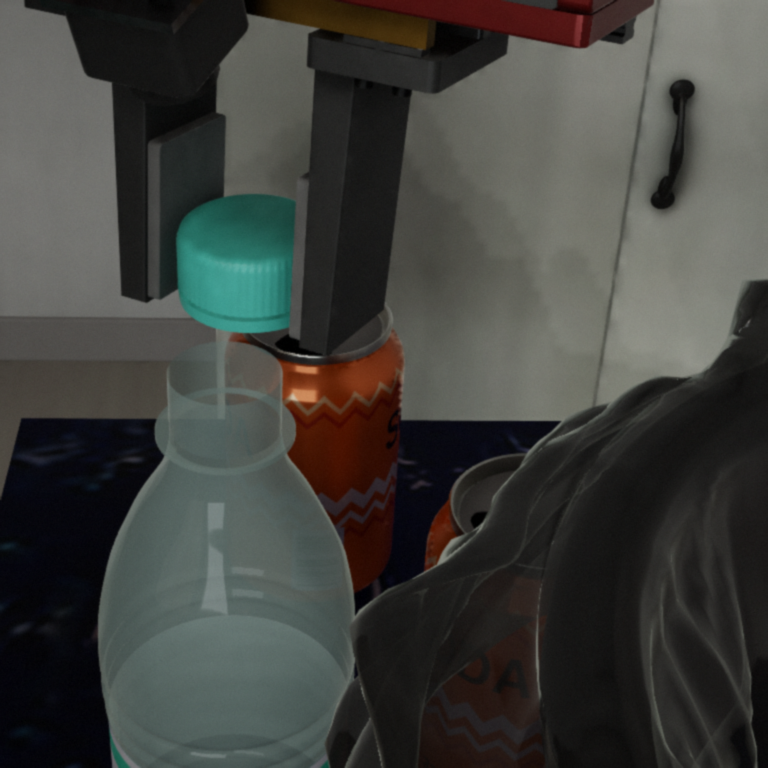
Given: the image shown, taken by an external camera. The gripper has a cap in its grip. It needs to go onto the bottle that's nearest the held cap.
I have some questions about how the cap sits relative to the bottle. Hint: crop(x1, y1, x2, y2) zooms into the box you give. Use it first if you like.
crop(0, 130, 430, 560)
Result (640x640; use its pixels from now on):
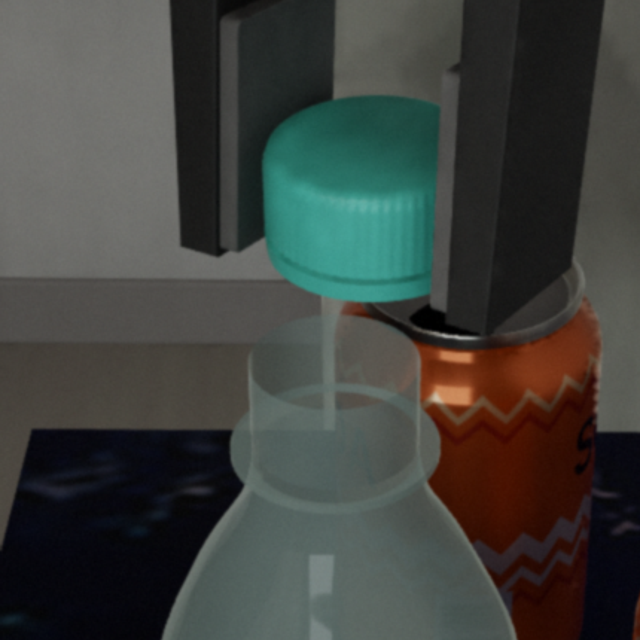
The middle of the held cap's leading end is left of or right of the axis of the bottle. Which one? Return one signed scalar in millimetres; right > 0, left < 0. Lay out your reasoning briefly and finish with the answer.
Bottom at (378, 240), bottle at (335, 439)
Gap along the axis ≈ 28.2 mm
Pushed straight on, it lands at (378, 394)
Its miss has a component of 42.6 px right
Scale that way ≈ 6.46 px/mm
Offset = 42.6 / 6.46 = 6.6 mm
Answer: 6.6
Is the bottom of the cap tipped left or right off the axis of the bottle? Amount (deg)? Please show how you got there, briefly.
Bottom at (378, 240)
10 mm back along its center line: (375, 183)
If it were straight, that would be at (378, 182)
The difference has a component of 2.7 px left
At about 6.79 px/mm, that's 2.7 / 6.79 = 0.4 mm
Its top leans asin(0.4 / 10) = 2° that way, so its bottom points right
Answer: right, 2 degrees
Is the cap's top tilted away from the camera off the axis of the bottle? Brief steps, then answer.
If it were straight, the cap would be seen about 59° from end-on
It's seen about 58° from end-on
Its top leans 59 - 58 = 1° towards the camera, so its bottom points away from the camera
Answer: no
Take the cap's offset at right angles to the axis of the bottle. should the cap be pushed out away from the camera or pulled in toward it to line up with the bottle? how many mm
pulled in toward the camera, 12.0 mm
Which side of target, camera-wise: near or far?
Far.
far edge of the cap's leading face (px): (376, 183)
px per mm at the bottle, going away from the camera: 3.8
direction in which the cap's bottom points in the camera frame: [-0.01, 0.81, 0.59]
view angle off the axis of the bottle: 54 degrees
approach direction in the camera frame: [-0.05, 0.83, 0.56]
